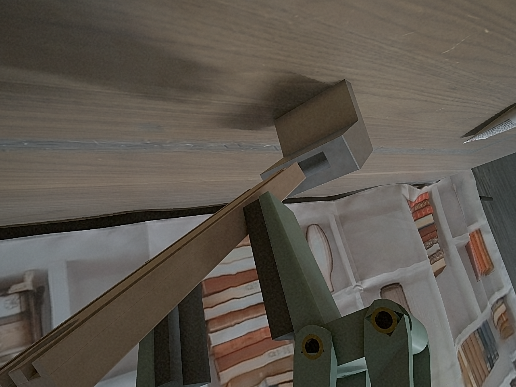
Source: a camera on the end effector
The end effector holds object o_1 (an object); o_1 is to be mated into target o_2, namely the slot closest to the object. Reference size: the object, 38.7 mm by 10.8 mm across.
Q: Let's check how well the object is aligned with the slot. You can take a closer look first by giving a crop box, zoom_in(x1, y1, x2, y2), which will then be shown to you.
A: zoom_in(100, 60, 390, 350)
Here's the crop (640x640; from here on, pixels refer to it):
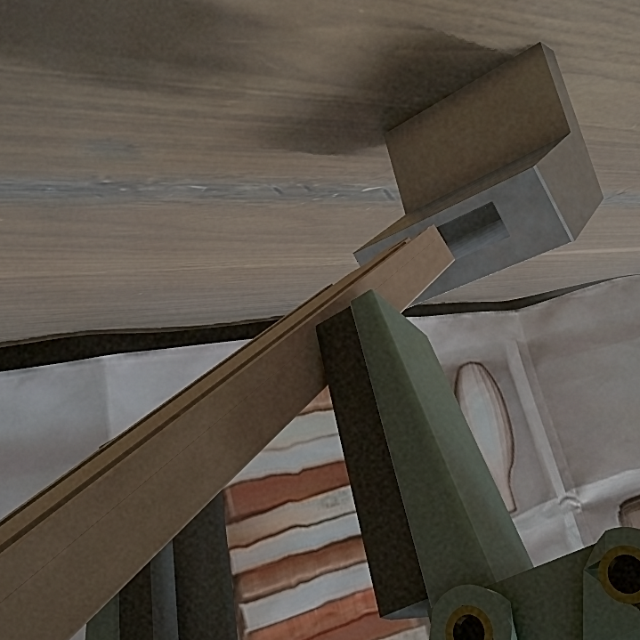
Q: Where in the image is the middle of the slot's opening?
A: (446,243)
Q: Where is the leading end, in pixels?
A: (407,257)
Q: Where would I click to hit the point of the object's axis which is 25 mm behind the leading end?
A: (374,284)
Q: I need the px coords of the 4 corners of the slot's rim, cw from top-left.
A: (387,250), (492,201), (510,236), (405,281)
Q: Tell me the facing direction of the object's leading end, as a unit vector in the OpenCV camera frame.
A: [0.41, -0.32, 0.86]
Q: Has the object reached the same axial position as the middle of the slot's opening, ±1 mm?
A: No
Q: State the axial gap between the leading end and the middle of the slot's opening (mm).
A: 20.0
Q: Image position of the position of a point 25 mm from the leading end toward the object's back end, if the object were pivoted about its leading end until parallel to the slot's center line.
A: (369,290)
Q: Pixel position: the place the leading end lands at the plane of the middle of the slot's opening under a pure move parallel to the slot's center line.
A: (433,235)
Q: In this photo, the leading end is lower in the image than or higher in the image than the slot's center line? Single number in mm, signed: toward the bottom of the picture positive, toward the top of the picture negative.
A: -1.9
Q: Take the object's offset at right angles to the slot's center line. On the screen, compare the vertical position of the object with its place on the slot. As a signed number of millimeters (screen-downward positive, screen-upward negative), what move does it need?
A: +1.9 mm
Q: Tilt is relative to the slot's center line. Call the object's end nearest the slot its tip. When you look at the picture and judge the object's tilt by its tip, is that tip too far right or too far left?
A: The tip is too far left.
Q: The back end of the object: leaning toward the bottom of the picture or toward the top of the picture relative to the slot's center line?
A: Up
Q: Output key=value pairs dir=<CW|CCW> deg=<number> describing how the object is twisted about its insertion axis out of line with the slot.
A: dir=CCW deg=4
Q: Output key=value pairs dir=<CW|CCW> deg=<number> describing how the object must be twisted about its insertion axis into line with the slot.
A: dir=CW deg=4
